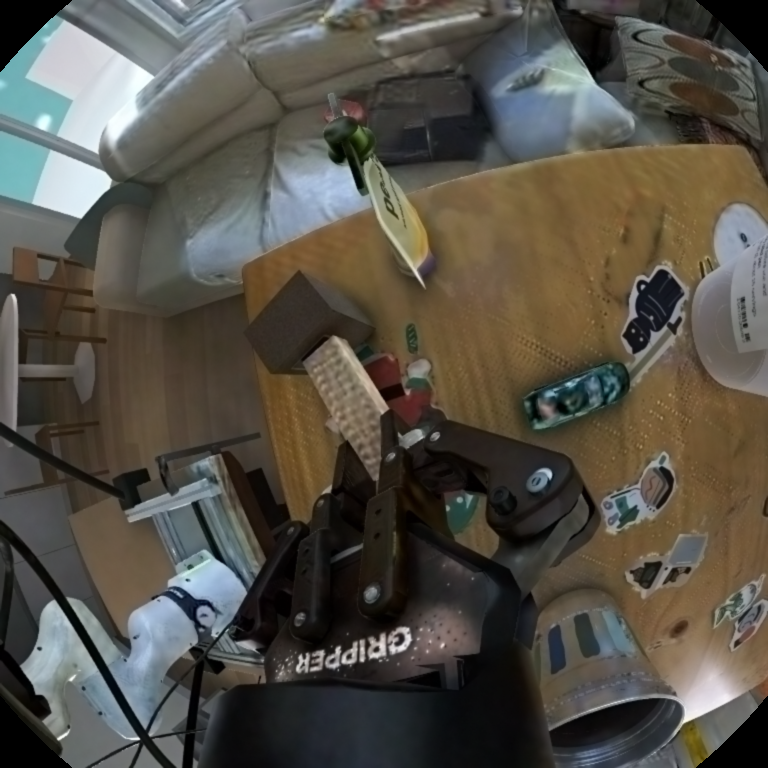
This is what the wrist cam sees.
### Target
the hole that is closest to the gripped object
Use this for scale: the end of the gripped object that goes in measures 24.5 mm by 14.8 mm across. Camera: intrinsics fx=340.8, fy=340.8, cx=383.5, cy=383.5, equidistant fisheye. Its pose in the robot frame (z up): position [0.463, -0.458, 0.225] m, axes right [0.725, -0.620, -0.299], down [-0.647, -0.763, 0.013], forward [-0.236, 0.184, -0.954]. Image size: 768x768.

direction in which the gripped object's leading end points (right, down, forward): [-0.52, -0.81, 0.27]
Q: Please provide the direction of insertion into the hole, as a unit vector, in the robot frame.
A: [0.00, 1.00, 0.00]
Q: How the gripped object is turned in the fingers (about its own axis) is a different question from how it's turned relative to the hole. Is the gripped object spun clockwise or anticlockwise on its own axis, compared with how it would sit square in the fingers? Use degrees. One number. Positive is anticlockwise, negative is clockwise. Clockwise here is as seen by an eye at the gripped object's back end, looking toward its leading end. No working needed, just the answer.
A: +2.1
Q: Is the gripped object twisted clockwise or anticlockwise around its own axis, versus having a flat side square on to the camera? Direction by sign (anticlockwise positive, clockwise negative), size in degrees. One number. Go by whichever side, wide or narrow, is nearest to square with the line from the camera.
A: +22.9
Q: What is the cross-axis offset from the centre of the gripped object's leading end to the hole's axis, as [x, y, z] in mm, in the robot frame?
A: [-8.9, 0.0, -9.8]
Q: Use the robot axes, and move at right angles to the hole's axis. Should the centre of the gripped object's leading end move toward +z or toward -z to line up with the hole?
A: -z
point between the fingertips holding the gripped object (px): (376, 440)
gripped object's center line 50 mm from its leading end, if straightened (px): (379, 421)
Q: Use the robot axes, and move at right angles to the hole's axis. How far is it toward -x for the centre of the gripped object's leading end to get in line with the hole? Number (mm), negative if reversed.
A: +8.9
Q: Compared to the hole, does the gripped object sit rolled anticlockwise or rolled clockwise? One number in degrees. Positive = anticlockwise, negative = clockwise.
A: +1.5
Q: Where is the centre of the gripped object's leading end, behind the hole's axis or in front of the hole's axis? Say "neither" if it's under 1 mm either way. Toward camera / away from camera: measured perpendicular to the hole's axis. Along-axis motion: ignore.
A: in front
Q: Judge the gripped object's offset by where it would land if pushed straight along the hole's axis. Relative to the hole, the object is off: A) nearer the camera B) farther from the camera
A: A
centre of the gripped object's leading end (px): (324, 350)
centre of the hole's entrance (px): (314, 353)
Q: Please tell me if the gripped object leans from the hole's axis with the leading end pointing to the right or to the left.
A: right
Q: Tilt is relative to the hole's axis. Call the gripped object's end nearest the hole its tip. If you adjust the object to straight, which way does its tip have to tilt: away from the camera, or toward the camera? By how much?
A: Toward the camera, 4.7 degrees
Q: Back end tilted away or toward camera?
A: toward
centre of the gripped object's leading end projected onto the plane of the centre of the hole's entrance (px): (316, 341)
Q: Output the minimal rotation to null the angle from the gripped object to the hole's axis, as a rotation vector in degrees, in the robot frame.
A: [7, 0, 5]
